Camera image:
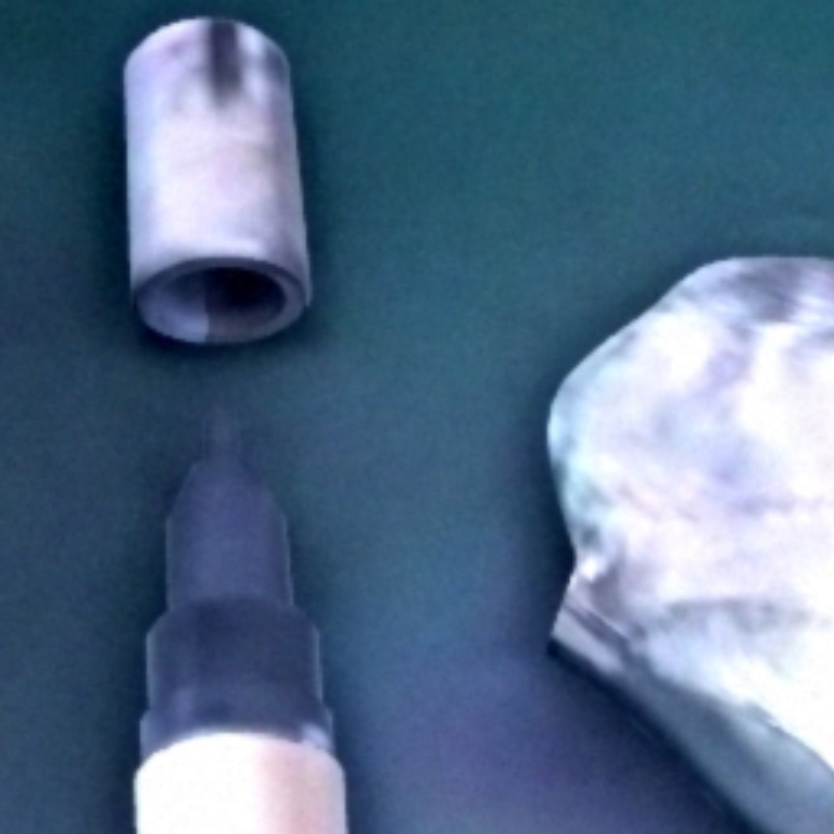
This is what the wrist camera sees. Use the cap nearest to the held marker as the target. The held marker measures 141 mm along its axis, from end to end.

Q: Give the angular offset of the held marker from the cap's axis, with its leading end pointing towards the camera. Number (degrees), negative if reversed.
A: -3

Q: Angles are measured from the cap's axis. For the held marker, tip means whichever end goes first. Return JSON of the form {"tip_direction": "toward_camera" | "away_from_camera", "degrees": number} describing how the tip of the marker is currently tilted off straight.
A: {"tip_direction": "away_from_camera", "degrees": 3}

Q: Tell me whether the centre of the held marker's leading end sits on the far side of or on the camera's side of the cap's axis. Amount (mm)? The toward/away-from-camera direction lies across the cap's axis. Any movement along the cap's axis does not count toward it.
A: 1.9 mm to the camera's side

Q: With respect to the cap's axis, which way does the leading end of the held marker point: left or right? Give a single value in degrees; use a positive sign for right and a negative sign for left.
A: 0

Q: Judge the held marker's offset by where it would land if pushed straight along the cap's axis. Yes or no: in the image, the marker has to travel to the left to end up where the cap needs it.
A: No

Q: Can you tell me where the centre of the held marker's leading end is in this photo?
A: x=219, y=405

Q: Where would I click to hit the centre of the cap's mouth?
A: x=221, y=301

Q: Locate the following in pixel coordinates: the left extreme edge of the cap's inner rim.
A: x=155, y=304

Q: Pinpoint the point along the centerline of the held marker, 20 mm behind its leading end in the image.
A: x=230, y=611

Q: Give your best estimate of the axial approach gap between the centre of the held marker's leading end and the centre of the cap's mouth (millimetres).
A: 11.9

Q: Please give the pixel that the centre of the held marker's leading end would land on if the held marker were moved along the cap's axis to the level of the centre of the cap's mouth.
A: x=212, y=290

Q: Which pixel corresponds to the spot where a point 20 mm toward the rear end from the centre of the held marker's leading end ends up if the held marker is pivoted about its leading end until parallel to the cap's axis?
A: x=230, y=616

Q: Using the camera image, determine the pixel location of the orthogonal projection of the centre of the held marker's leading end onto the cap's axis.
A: x=227, y=416
